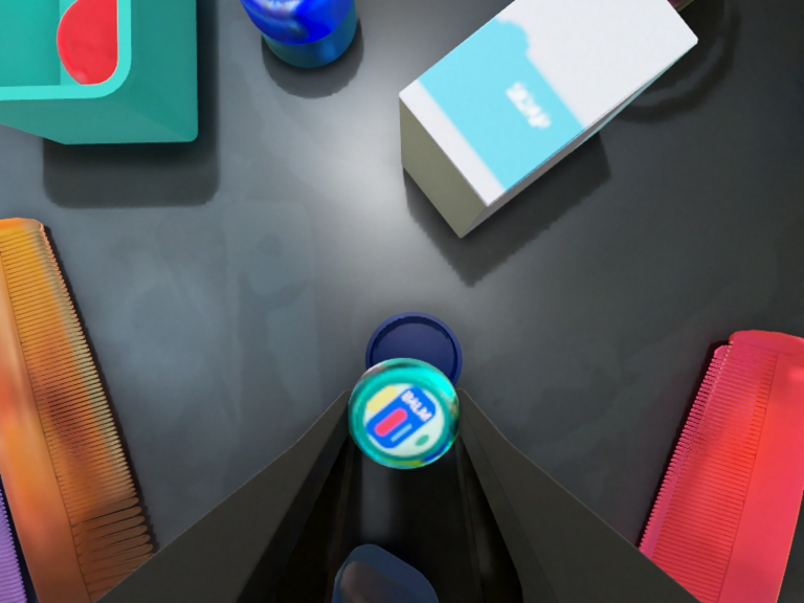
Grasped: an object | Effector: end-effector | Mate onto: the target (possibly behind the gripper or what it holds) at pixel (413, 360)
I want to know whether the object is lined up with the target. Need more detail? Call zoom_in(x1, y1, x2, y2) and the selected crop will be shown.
zoom_in(280, 260, 570, 550)
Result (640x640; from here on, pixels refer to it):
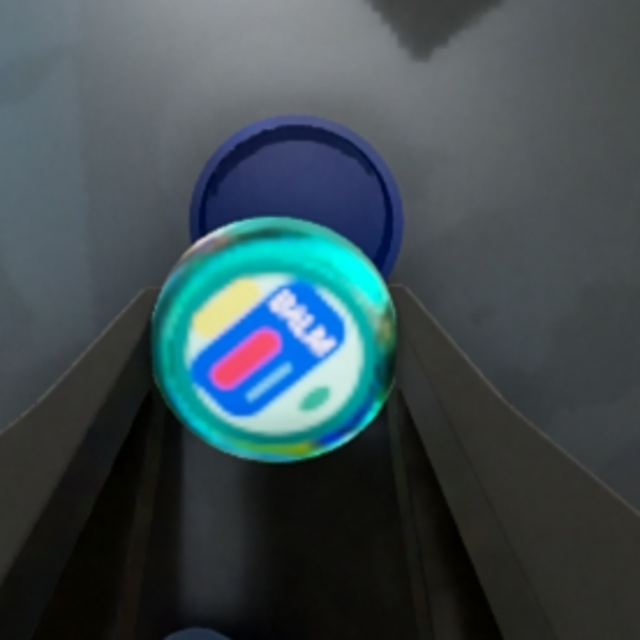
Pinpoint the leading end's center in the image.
(274, 331)
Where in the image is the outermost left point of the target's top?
(187, 221)
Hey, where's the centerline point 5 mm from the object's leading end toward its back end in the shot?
(274, 349)
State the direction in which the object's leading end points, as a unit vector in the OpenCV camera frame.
[0.02, -0.19, 0.98]
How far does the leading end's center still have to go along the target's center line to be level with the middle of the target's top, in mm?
Unclear from nearly end-on: about 2 to 14 mm. A look from the side would settle it.
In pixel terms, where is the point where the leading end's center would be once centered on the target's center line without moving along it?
(297, 231)
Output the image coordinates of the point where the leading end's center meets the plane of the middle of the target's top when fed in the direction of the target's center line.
(274, 315)
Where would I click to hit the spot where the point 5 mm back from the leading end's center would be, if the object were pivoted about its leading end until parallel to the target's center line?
(274, 343)
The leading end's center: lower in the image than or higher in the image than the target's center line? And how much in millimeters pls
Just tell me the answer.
15.1 mm lower
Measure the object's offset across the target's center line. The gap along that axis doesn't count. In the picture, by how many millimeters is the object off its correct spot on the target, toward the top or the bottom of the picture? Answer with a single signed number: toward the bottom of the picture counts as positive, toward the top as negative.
+15.1 mm
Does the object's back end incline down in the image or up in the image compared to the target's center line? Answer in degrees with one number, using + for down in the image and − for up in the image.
11
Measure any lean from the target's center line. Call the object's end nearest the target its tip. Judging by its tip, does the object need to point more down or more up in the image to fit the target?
down
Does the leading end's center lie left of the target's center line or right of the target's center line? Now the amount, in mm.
3.4 mm left
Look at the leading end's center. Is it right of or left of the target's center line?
left
